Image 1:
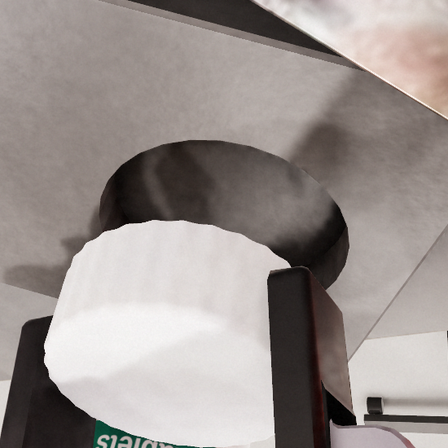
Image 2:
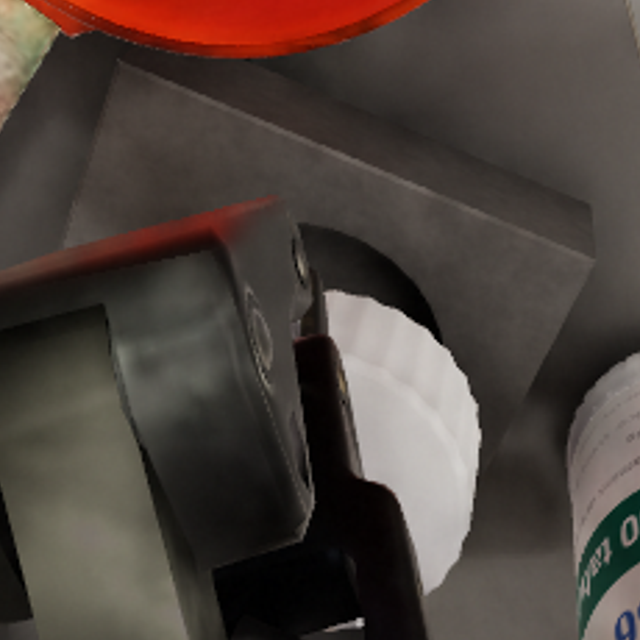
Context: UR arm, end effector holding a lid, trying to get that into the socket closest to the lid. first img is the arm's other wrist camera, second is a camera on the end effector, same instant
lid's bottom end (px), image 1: (187, 305)
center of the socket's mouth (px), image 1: (219, 239)
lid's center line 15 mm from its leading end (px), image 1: (175, 368)
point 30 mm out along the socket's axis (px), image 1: (190, 361)
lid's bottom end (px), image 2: (329, 427)
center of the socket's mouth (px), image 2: (299, 355)
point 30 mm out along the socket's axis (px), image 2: (257, 462)
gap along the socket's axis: 12 mm
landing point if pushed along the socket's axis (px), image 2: (341, 386)
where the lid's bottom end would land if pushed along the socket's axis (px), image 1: (198, 262)

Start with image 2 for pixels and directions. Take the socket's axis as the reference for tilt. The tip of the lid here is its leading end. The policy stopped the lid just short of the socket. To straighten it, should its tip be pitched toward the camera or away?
Its tip should be pitched toward the camera.

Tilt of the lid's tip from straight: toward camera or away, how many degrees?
Away, 3°

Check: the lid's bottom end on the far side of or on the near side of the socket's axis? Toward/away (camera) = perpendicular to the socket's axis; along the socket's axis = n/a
far side

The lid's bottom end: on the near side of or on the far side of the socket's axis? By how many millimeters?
far side, 3 mm

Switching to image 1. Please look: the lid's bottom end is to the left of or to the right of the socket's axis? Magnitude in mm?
left, 3 mm
